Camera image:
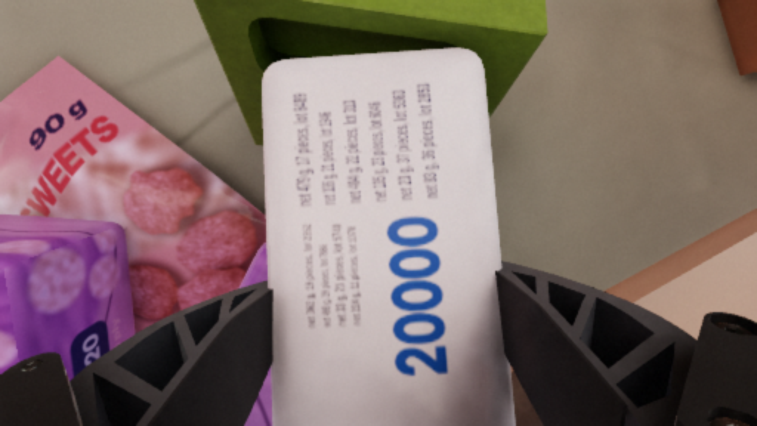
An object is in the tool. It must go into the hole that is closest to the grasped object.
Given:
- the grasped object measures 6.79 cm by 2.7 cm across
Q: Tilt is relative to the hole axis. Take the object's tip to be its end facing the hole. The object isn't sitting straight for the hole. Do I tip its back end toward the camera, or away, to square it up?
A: Toward
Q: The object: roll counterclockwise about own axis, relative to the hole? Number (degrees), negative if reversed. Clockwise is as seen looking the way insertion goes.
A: 7
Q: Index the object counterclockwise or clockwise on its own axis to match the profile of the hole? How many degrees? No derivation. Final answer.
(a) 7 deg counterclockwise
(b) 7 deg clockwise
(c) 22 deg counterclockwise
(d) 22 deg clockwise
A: b
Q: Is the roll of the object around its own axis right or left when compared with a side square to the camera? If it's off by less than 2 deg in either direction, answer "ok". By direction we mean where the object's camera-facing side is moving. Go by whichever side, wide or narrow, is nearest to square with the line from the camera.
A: ok
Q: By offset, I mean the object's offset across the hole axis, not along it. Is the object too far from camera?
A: No
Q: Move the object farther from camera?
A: Yes
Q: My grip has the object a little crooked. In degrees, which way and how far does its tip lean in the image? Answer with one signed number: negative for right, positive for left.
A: 9°
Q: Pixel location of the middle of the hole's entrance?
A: (356, 62)
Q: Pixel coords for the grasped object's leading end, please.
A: (371, 65)
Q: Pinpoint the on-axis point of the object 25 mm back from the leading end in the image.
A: (376, 141)
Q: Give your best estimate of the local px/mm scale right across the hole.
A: 2.9
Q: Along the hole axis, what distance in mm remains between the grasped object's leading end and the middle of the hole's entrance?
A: 5.4 mm
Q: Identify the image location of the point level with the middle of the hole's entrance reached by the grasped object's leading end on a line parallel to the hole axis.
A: (373, 51)
